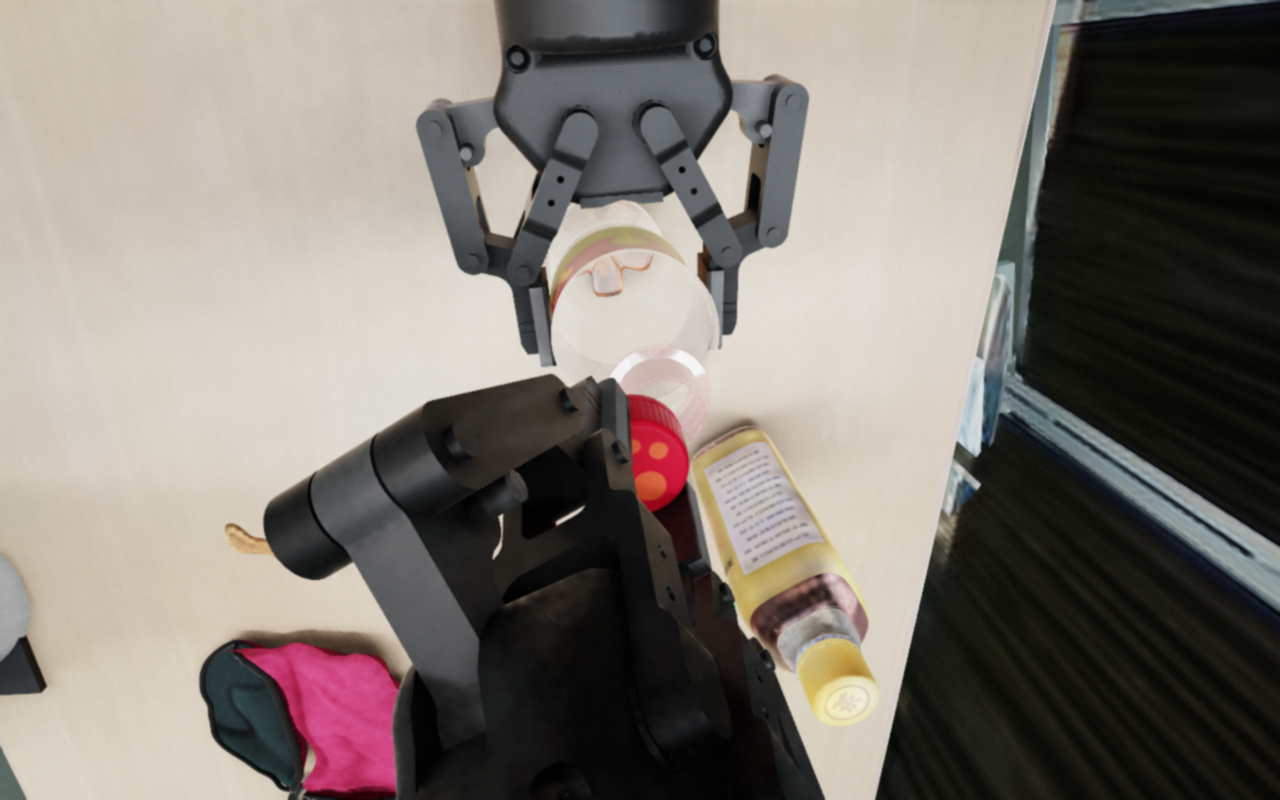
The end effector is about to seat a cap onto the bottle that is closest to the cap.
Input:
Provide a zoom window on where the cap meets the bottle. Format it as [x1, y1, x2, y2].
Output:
[470, 270, 710, 510]
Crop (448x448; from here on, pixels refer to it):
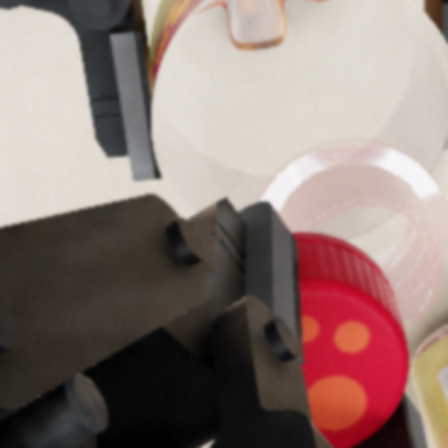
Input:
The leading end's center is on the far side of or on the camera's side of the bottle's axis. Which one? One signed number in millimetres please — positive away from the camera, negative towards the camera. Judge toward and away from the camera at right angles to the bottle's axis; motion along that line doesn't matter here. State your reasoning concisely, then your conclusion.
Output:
Leading end at [299, 321], bottle at [364, 274]
Gap along the axis ≈ 6.2 mm
Pushed straight on, it lands at [296, 302]
Its miss has a component of 10.1 px away from the camera
Scale that way ≈ 5.82 px/mm
Offset = 10.1 / 5.82 = 1.7 mm
=> 1.7
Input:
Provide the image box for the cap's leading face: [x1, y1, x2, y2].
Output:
[201, 231, 397, 405]
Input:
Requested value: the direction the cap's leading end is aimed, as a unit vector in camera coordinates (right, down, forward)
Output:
[-0.08, -0.41, 0.91]
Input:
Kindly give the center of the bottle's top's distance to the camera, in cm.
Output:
20.0 cm
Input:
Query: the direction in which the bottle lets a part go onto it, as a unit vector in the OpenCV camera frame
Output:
[-0.11, -0.40, 0.91]
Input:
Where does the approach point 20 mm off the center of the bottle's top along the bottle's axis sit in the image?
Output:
[384, 335]
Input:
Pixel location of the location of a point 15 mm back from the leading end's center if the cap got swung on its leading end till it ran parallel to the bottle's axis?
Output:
[310, 370]
